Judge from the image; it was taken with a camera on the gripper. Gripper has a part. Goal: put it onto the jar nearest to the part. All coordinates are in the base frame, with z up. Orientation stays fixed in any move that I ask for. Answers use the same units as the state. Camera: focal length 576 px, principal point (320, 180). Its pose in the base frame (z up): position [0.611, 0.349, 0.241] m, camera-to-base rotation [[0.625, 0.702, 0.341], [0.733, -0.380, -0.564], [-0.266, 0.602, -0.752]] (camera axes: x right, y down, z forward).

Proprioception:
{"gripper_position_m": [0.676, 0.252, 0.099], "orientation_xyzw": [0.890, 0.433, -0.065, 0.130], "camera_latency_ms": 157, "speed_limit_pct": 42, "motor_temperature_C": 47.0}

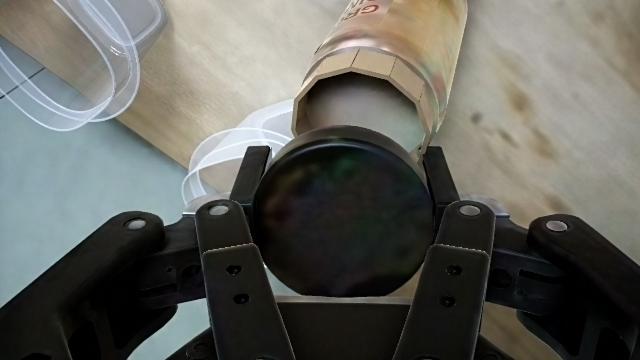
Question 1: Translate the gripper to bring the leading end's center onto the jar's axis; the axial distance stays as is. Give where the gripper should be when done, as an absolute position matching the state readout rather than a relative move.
[0.667, 0.259, 0.099]
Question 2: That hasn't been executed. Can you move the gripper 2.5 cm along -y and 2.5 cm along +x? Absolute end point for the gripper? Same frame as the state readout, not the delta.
[0.701, 0.227, 0.099]
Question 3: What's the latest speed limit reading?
42%
